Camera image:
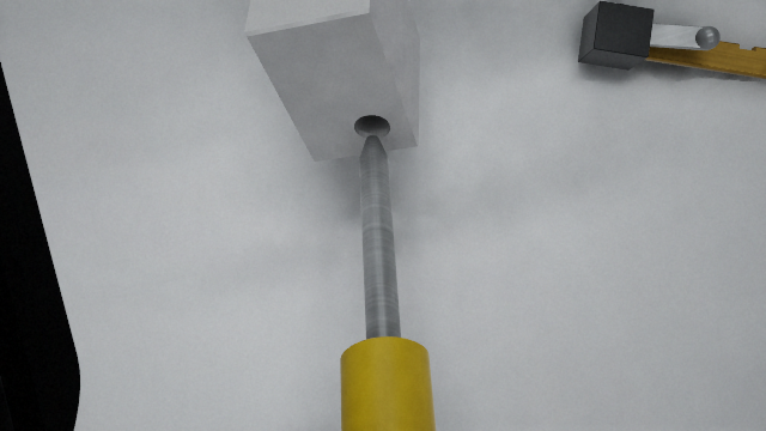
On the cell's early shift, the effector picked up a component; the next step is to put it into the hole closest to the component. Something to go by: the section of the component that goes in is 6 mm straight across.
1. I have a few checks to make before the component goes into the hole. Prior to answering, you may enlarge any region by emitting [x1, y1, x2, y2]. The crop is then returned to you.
[280, 80, 440, 240]
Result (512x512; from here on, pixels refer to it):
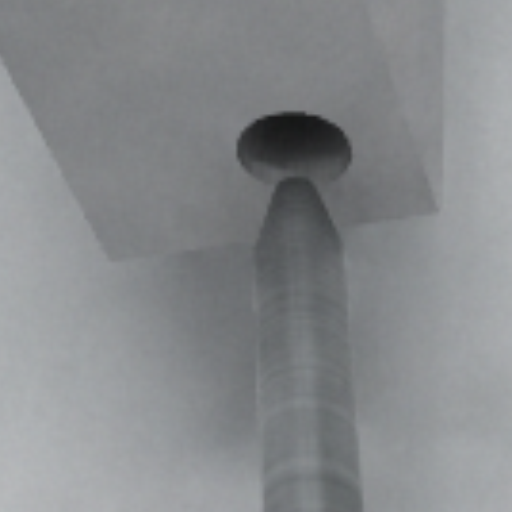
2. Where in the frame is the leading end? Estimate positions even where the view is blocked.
[295, 188]
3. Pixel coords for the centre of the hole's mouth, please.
[294, 151]
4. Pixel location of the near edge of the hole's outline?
[296, 112]
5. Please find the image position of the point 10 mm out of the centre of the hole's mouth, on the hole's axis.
[287, 272]
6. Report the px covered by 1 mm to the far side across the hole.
10.3
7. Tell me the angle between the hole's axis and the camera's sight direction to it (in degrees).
49°
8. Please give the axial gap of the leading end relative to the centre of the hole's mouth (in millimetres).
1.7 mm
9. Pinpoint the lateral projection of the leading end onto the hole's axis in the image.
[293, 171]
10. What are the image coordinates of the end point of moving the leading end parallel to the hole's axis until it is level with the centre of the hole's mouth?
[296, 168]
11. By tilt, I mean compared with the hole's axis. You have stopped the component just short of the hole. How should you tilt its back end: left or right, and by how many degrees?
Left, 5°
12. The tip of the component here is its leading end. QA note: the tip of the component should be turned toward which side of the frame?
Right
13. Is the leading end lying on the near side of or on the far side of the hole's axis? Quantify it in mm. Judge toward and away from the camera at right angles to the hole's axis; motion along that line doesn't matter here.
far side, 1.6 mm
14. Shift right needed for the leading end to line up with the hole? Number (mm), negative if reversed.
-0.2
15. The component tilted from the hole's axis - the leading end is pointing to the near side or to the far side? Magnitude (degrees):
far side, 4°
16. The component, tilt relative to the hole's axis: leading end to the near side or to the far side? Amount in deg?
far side, 4°
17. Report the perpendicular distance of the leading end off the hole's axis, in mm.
1.6 mm
